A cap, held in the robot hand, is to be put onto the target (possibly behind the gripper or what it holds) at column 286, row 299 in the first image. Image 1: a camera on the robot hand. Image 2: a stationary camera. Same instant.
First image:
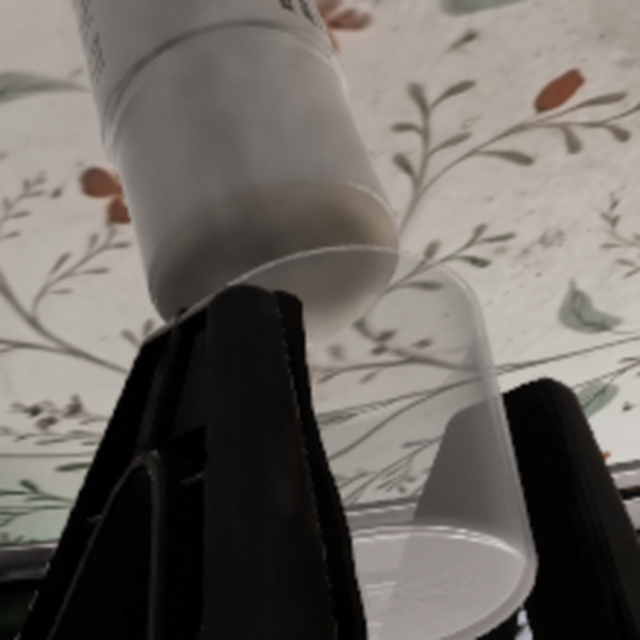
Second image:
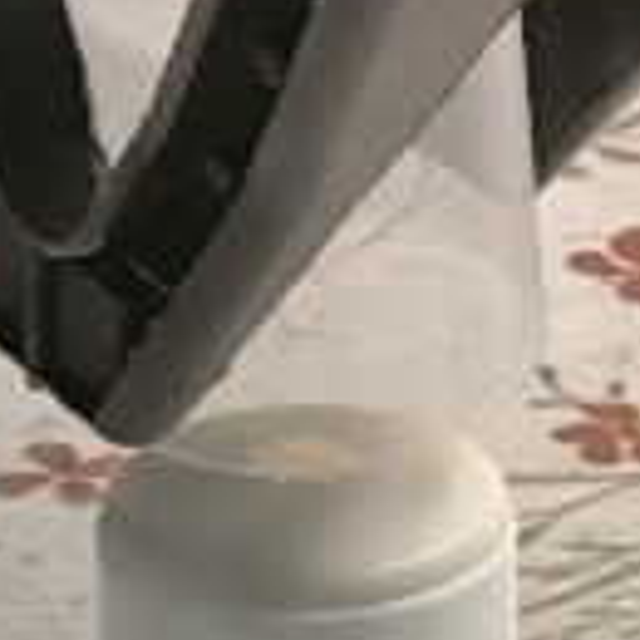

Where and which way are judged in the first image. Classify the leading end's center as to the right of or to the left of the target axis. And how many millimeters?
2.7 mm right
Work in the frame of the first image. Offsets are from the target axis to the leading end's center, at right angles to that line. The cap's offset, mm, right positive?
2.7 mm
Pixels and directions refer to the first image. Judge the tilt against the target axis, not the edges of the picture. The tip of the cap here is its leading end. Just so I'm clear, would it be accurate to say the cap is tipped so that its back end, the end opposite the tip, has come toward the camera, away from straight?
Yes
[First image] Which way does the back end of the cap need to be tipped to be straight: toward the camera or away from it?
The back end needs to be tipped away from the camera.
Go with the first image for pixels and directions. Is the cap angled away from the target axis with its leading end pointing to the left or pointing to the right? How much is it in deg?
8 deg right
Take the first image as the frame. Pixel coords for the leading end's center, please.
[335, 344]
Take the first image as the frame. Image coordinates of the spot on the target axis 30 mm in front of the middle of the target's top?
[385, 598]
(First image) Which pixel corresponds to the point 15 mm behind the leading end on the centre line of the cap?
[358, 493]
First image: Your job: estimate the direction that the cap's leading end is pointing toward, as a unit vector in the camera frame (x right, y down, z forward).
[-0.08, -0.70, 0.71]
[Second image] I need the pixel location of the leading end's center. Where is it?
[312, 342]
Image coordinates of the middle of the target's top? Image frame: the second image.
[304, 459]
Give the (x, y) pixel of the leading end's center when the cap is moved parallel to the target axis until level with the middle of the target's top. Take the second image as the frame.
[314, 438]
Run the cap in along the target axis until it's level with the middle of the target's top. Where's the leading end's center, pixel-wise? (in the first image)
[316, 292]
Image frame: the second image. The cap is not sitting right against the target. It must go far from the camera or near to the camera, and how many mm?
Near to the camera, by 2.7 mm.
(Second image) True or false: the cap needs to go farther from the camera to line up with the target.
False
